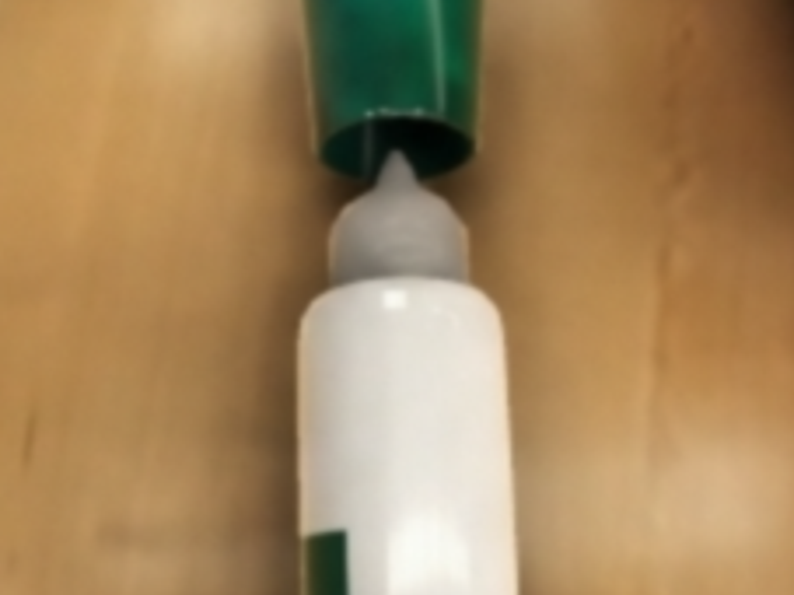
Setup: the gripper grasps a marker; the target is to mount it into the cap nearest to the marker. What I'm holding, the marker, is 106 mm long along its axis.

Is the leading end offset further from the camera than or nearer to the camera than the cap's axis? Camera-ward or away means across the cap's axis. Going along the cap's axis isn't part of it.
Nearer

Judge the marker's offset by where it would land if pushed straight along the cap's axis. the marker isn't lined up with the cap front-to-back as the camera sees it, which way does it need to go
back, away from the camera

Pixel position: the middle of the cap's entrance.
(396, 151)

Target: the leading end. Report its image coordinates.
(396, 153)

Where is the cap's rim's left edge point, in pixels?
(320, 154)

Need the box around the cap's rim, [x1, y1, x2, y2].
[321, 116, 471, 182]

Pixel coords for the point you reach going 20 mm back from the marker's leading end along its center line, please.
(401, 365)

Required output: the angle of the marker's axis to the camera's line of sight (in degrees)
63

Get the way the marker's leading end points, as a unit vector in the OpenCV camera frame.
[-0.04, -0.99, 0.13]

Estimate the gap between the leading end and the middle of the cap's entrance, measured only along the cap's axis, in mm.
1.3

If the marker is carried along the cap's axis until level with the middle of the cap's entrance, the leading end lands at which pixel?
(395, 140)

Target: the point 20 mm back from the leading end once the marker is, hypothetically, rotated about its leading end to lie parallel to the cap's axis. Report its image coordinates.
(402, 366)

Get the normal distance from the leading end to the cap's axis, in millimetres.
2.3
